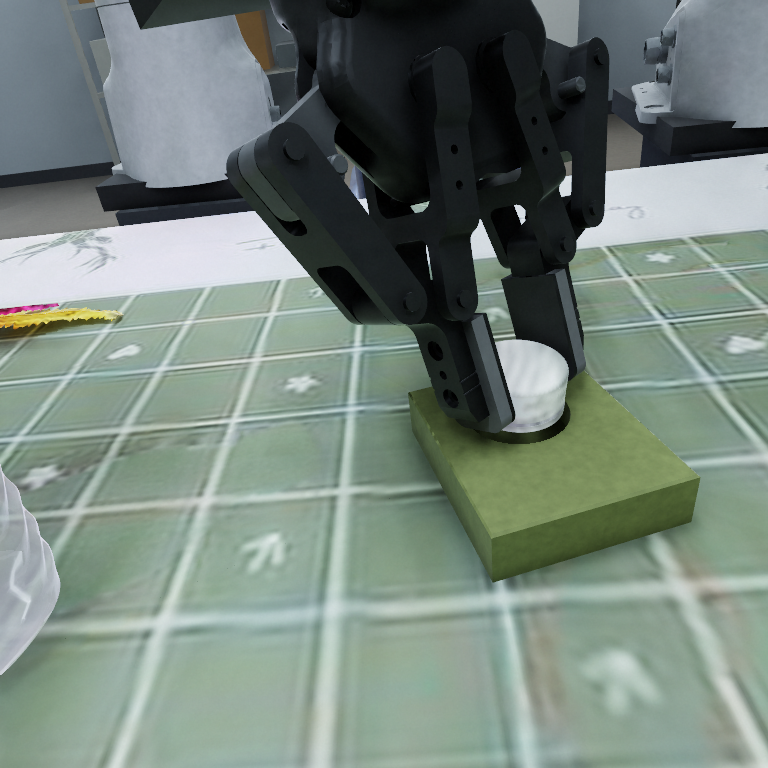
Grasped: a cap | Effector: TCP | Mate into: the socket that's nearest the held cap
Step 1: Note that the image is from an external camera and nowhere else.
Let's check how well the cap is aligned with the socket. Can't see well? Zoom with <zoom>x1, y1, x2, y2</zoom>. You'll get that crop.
<zoom>410, 280, 620, 490</zoom>
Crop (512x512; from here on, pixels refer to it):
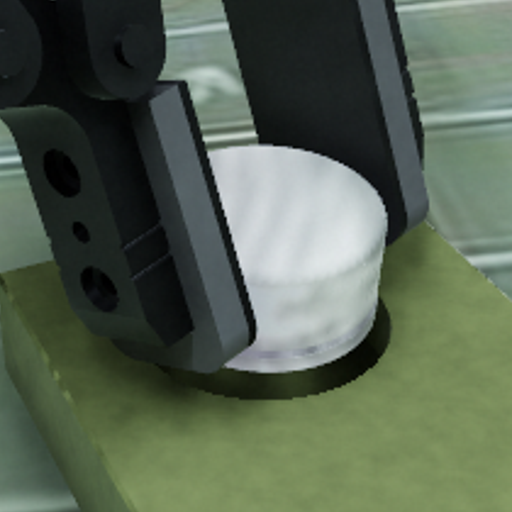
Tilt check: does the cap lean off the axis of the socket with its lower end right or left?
left
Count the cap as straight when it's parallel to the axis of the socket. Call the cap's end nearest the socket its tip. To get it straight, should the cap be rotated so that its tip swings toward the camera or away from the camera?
Toward the camera
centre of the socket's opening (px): [261, 321]
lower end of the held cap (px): [259, 298]
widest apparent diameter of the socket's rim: 255 px
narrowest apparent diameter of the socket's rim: 146 px
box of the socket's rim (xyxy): [135, 253, 391, 399]
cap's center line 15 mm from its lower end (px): [266, 211]
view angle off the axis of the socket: 54.1°
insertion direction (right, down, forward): [0.11, 0.84, 0.54]
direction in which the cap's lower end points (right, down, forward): [0.06, 0.80, 0.60]
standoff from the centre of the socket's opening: 4.0 mm
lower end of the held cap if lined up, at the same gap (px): [261, 298]
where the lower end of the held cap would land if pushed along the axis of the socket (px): [259, 321]
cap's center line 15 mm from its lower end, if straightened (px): [259, 207]
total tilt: 5.0°
